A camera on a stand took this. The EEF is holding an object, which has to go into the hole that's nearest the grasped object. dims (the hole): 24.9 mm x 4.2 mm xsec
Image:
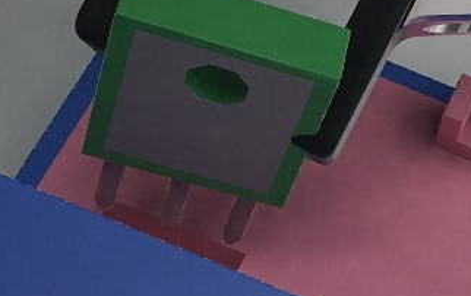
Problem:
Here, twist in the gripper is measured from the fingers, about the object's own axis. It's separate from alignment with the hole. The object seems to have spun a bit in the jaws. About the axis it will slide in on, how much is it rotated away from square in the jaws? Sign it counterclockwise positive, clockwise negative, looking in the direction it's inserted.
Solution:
14°
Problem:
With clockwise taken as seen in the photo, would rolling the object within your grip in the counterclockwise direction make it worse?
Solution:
Yes
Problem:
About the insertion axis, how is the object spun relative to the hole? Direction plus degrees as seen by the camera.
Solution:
CCW 13°
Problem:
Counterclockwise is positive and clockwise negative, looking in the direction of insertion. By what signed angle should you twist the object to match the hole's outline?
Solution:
-13°
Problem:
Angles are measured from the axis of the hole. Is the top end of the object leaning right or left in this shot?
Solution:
Right.
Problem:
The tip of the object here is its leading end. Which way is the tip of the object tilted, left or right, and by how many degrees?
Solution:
Left, 9 degrees
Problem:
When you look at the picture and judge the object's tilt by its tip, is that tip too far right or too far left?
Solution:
The tip is too far left.
